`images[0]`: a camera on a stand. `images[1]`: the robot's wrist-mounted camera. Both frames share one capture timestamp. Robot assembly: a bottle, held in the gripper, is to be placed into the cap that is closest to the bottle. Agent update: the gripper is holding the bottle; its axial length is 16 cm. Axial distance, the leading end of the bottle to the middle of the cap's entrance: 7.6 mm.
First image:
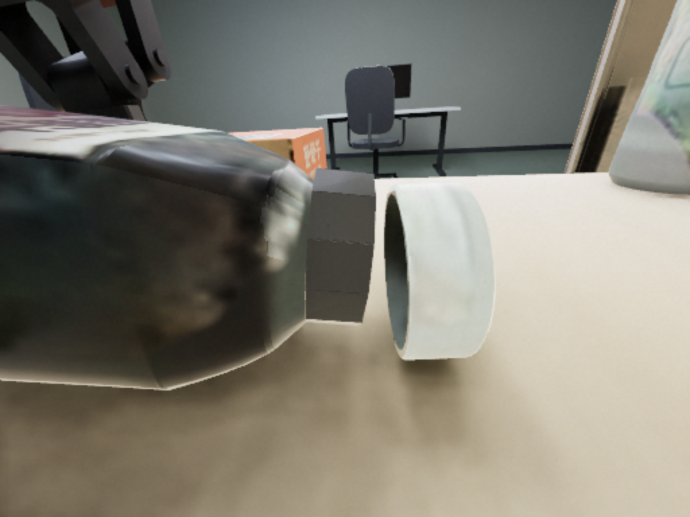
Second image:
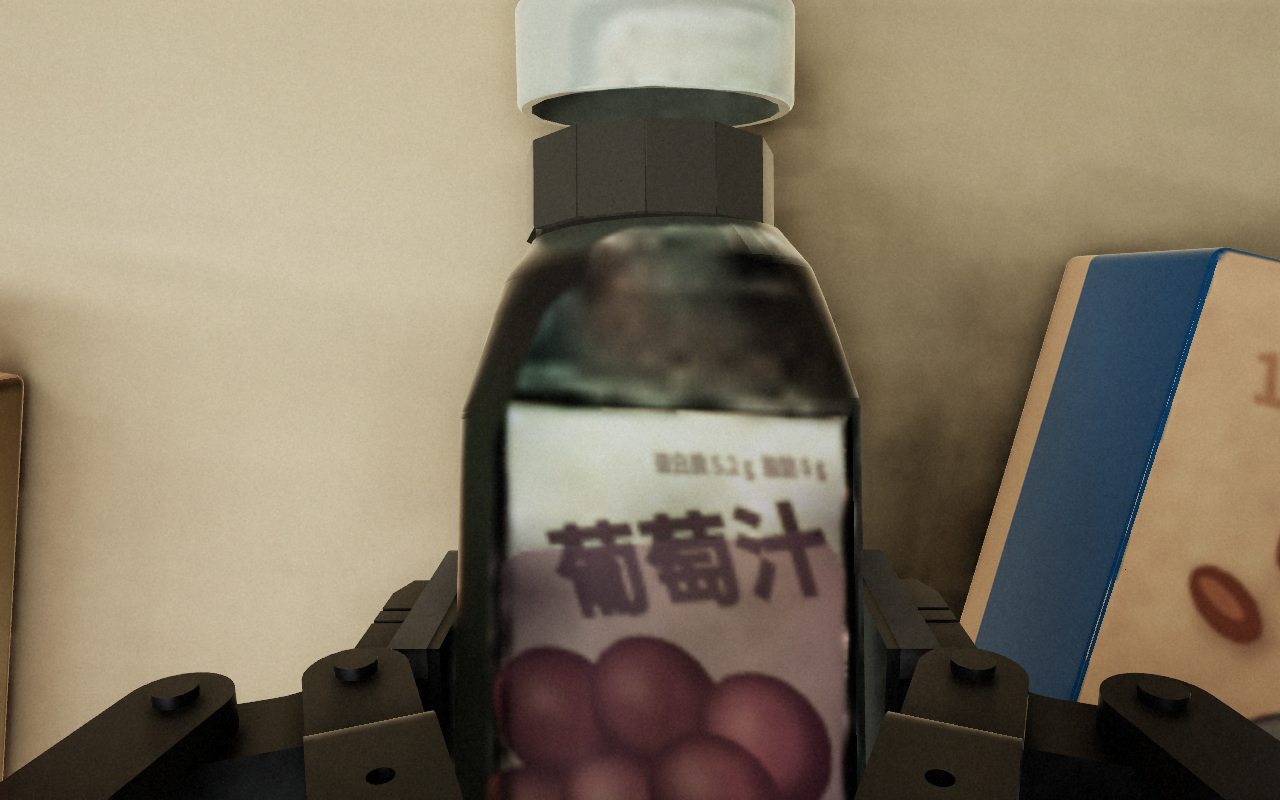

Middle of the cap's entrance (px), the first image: [393, 270]
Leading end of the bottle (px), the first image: [363, 250]
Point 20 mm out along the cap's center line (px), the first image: [316, 274]
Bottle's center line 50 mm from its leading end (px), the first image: [156, 232]
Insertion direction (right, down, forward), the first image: [1.00, -0.05, -0.04]
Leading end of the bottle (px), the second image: [649, 156]
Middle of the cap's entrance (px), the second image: [655, 111]
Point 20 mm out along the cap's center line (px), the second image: [654, 240]
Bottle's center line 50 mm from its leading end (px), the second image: [653, 487]
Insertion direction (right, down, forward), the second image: [0.00, -0.99, -0.13]
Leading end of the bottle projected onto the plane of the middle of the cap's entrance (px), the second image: [649, 104]
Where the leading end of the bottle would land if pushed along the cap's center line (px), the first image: [394, 248]

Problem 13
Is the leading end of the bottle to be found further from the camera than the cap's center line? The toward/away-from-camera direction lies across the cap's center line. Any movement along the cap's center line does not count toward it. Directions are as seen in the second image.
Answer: No

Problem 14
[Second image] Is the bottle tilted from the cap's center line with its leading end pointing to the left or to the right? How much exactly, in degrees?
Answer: Left, 1 degree

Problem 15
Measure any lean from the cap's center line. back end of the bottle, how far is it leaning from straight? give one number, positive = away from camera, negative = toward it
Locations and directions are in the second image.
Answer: -9°

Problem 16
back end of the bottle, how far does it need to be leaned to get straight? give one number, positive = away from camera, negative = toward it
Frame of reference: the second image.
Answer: +9°
